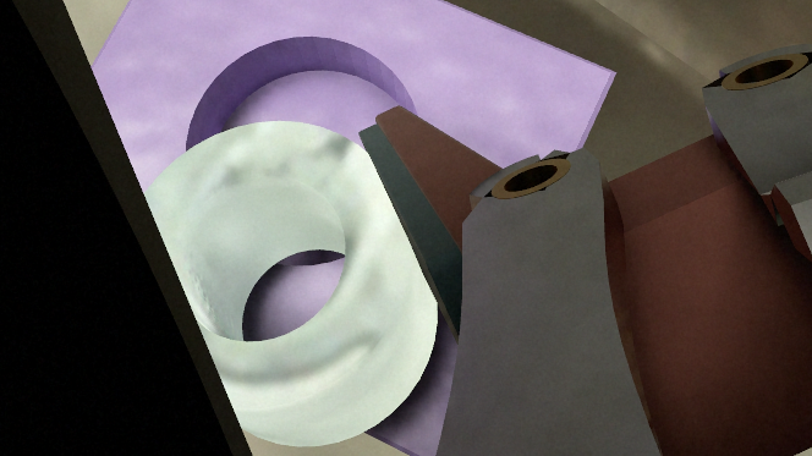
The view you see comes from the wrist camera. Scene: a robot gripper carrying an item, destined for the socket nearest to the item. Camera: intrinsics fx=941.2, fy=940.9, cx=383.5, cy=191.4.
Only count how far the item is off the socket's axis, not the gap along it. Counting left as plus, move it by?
3.7 mm
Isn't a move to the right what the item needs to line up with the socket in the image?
No
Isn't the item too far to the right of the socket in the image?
Yes
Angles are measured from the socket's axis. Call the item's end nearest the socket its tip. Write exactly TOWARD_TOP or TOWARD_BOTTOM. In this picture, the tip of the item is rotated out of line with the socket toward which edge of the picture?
TOWARD_BOTTOM
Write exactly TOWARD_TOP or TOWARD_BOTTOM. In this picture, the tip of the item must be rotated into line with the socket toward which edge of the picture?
TOWARD_TOP
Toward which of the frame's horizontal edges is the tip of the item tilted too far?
Toward the bottom edge
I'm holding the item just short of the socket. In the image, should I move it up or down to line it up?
up
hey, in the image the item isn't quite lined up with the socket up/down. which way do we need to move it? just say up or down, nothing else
up
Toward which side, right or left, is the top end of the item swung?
left
